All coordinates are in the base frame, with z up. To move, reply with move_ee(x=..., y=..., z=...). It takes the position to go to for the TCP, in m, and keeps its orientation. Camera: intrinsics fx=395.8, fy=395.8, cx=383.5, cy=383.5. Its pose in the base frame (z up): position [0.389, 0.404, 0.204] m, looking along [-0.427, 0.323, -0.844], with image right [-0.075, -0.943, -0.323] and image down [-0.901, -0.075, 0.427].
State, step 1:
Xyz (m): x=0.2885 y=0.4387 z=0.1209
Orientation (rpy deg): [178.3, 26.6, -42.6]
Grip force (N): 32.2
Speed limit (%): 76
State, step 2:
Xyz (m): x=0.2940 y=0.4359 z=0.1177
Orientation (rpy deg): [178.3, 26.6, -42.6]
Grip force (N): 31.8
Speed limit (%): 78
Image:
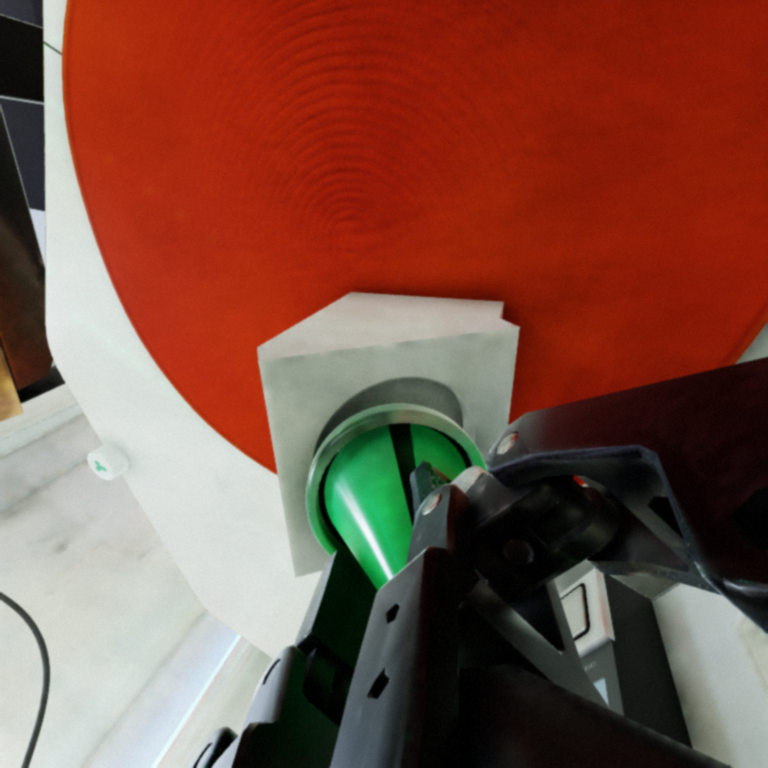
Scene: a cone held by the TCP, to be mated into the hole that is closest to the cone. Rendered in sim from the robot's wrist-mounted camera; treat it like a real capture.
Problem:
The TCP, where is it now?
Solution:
x=0.2940 y=0.4359 z=0.1177
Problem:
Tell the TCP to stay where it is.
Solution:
move_ee(x=0.2940, y=0.4359, z=0.1177)
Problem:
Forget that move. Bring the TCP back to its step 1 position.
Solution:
move_ee(x=0.2885, y=0.4387, z=0.1209)
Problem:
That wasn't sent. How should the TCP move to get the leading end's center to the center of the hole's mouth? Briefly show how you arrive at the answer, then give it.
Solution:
Now at x=0.2940 y=0.4359 z=0.1177
Move by x=0.0073 y=0.0019 z=-0.0105
x: 0.2940 + 0.0073 = 0.3013
y: 0.4359 + 0.0019 = 0.4378
z: 0.1177 - 0.0105 = 0.1072
Answer: move_ee(x=0.3013, y=0.4378, z=0.1072)
